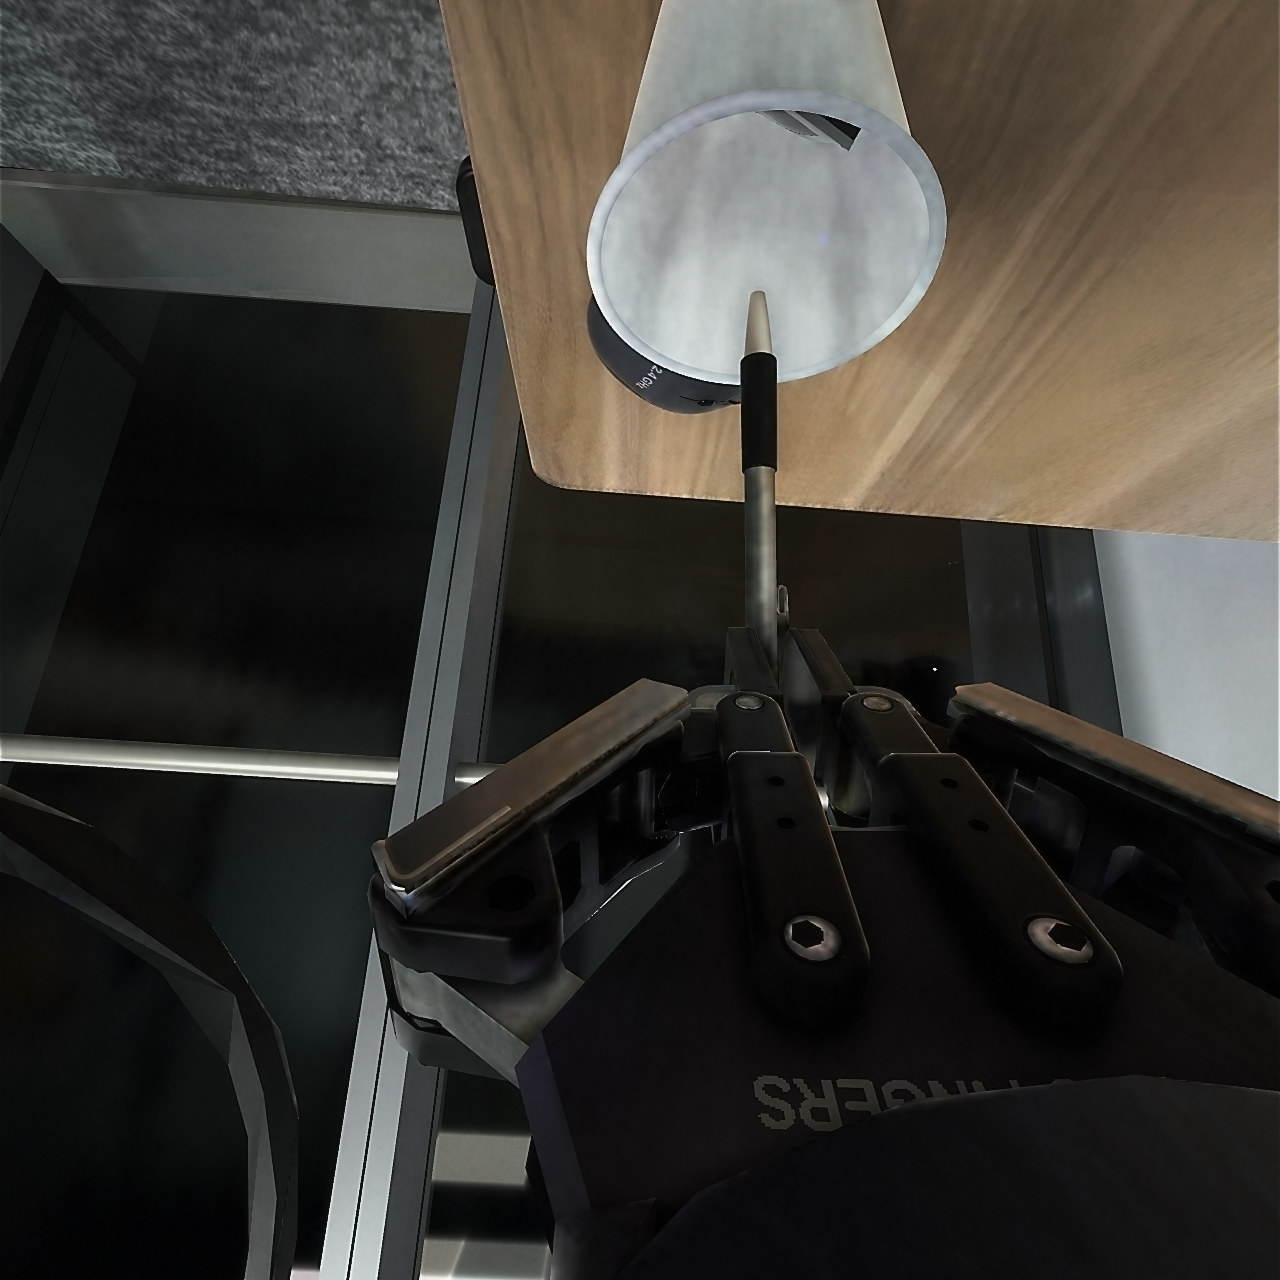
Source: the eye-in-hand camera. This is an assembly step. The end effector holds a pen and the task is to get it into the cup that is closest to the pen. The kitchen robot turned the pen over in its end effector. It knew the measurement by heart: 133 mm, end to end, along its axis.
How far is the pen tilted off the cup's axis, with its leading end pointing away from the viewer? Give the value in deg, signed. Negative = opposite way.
-10.8
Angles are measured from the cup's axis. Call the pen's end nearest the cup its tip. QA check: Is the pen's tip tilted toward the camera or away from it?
The tip is tilted 10.8° toward the camera.
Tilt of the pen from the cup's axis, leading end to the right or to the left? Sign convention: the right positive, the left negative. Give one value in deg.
-1.0
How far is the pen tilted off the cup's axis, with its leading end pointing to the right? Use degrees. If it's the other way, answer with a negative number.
-1.0
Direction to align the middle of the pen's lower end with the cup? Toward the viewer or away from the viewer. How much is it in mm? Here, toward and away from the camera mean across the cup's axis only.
Toward, 6 mm
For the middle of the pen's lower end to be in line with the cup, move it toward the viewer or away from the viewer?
Toward
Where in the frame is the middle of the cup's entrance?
(758, 275)
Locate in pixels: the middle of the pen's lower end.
(757, 295)
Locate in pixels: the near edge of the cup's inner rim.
(759, 111)
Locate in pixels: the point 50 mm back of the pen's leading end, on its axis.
(759, 476)
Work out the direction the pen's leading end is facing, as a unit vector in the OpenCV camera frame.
[0.01, -0.99, 0.12]
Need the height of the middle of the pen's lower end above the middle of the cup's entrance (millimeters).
1 mm
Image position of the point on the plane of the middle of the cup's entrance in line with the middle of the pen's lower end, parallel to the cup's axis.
(757, 291)
